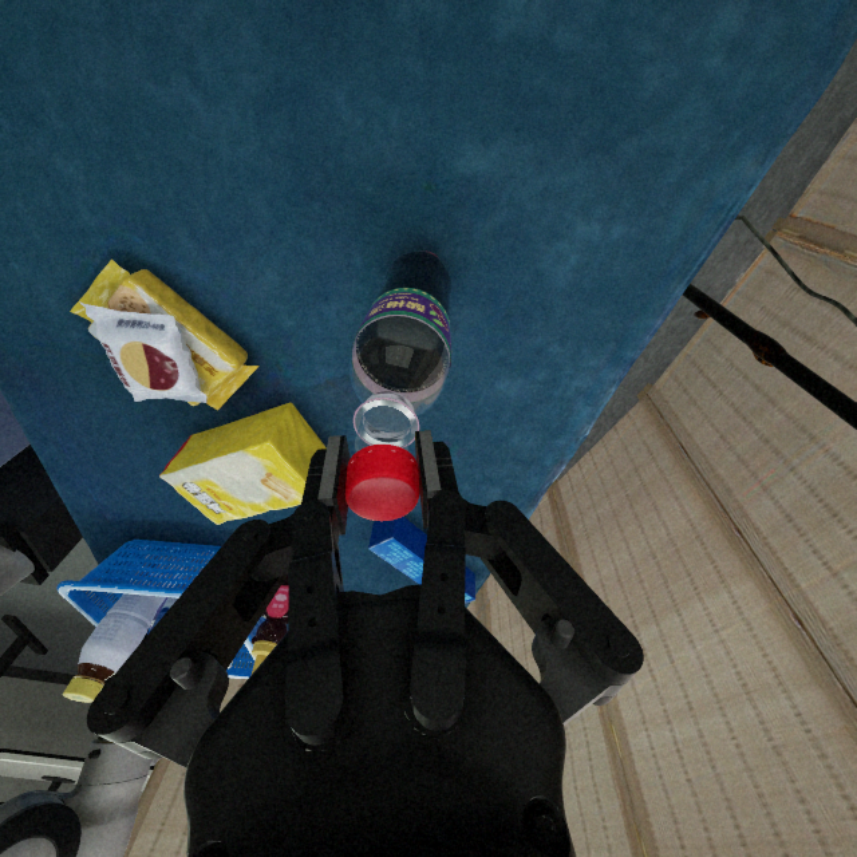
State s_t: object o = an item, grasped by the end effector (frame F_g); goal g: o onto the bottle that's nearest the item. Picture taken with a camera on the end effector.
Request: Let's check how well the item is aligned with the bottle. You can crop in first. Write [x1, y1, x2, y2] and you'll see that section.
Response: [320, 390, 460, 530]
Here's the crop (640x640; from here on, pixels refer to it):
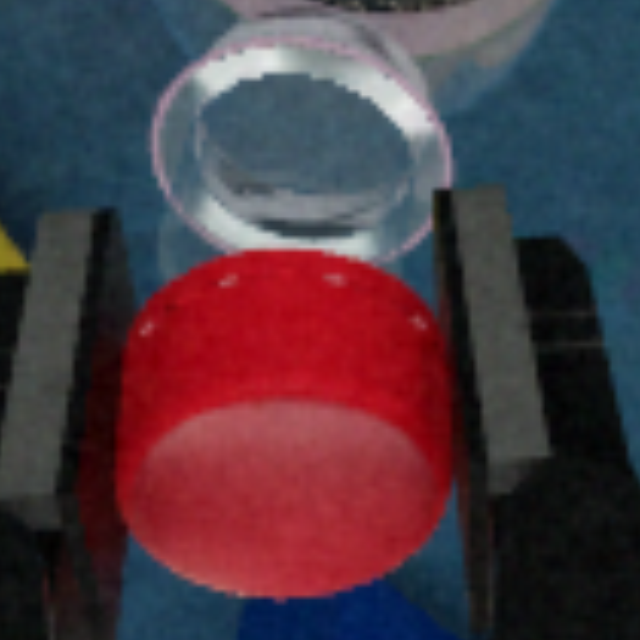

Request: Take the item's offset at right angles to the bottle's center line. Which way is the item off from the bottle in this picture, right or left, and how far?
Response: Right, 3 mm

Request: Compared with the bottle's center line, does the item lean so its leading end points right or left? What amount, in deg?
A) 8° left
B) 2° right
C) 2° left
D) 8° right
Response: A

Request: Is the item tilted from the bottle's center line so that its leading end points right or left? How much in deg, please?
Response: left, 8°

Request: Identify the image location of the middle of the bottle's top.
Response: [278, 265]

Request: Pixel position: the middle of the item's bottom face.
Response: [287, 365]

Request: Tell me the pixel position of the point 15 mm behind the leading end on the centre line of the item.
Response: [285, 486]

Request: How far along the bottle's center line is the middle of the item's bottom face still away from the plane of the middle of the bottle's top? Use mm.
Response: 14 mm

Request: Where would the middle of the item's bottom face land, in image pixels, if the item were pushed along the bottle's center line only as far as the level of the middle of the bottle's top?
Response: [307, 267]

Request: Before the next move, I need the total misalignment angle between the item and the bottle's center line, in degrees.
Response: 8°
